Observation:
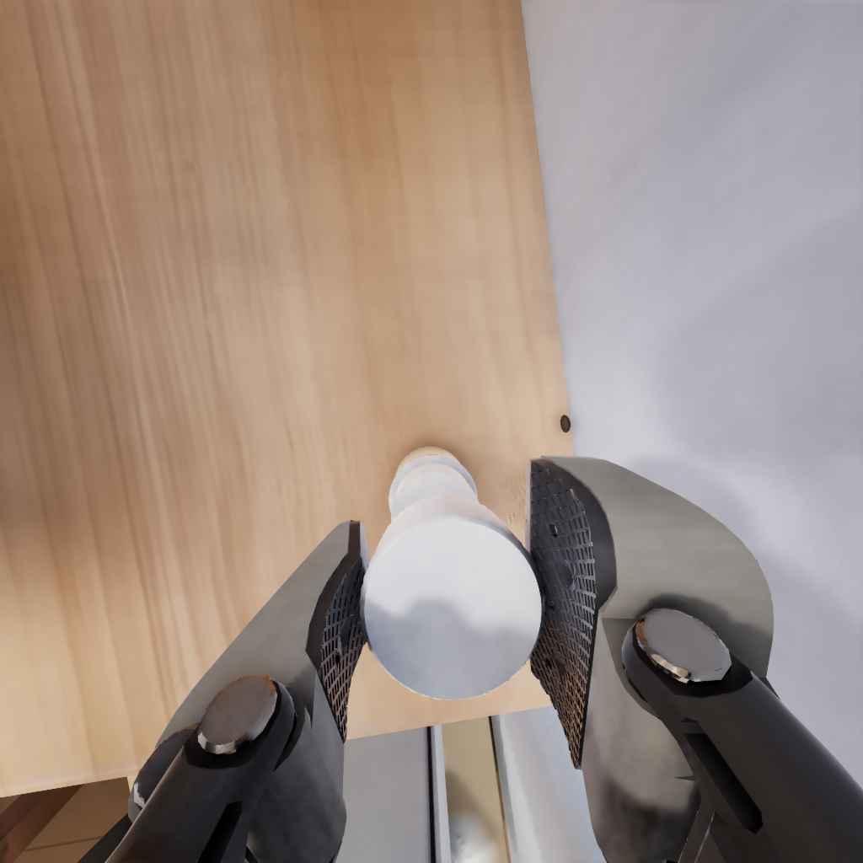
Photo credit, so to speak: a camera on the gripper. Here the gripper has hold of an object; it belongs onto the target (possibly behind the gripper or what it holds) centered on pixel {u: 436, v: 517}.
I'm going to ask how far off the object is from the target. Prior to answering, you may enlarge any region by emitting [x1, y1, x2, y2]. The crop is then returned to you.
[310, 390, 590, 670]
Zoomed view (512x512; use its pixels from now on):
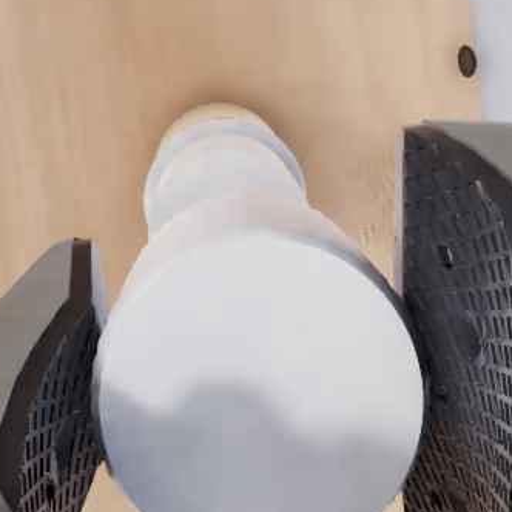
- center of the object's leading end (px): (249, 319)
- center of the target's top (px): (231, 232)
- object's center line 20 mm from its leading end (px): (259, 383)
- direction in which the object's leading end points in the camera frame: [-0.01, 0.02, 1.00]
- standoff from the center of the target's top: 32.8 mm
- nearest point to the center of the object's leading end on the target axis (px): (243, 300)
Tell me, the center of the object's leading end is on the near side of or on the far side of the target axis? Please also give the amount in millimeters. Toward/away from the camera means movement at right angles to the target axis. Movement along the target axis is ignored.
far side, 2.9 mm
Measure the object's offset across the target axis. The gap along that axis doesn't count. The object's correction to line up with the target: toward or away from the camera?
Toward
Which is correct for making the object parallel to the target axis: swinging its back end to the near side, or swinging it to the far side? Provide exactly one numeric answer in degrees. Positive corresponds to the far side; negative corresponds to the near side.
4
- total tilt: 4°
